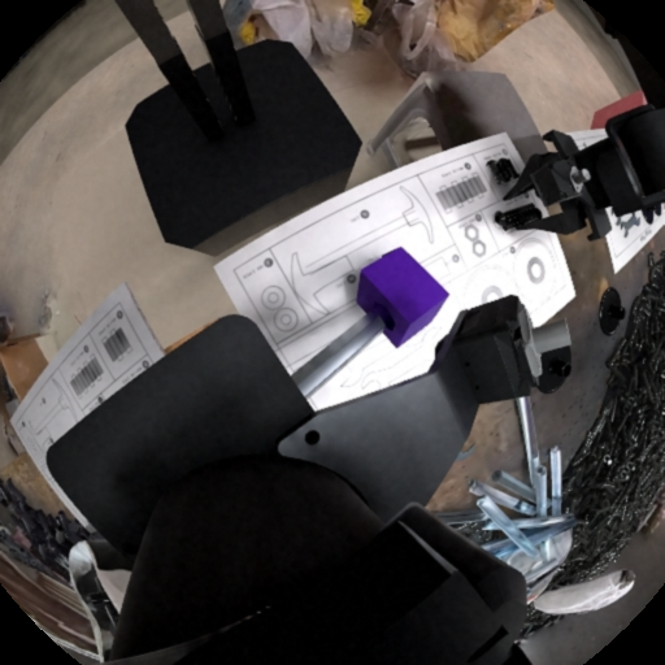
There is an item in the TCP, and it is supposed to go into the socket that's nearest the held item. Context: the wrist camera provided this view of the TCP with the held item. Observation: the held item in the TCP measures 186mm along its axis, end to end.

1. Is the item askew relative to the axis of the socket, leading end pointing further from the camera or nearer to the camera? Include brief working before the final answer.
If it were straight, the item would be seen about 67° from end-on
It's seen about 53° from end-on
Its back end leans 67 - 53 = 14° nearer to the camera, so its leading end points further from the camera
Final answer: Further

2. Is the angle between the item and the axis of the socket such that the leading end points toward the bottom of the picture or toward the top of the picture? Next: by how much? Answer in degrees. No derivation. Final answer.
Up, 5°

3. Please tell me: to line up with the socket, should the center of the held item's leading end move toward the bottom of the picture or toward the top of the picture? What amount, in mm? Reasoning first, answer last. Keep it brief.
Leading end at [375, 322], socket at [383, 316]
Gap along the axis ≈ 4.6 mm
Pushed straight in, it lands at [380, 318]
Its miss has a component of 0.3 px toward the bottom of the picture
Scale that way ≈ 1.4 px/mm
Offset = 0.3 / 1.4 = 0.2 mm
Final answer: Up, 0.2 mm

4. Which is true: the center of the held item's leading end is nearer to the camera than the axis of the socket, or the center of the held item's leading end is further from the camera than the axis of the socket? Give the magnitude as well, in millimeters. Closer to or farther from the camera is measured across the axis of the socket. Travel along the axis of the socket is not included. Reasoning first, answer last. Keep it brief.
Leading end at [375, 322], socket at [383, 316]
Gap along the axis ≈ 4.6 mm
Pushed straight in, it lands at [380, 318]
Its miss has a component of 4.0 px further from the camera
Scale that way ≈ 0.57 px/mm
Offset = 4.0 / 0.57 = 7.0 mm
Final answer: Further, 7.0 mm
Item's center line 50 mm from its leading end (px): [327, 363]
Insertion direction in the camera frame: [0.81, -0.53, 0.25]
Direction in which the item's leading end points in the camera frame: [0.69, -0.54, 0.49]
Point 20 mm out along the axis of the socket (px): [361, 331]
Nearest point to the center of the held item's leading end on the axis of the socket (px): [378, 319]
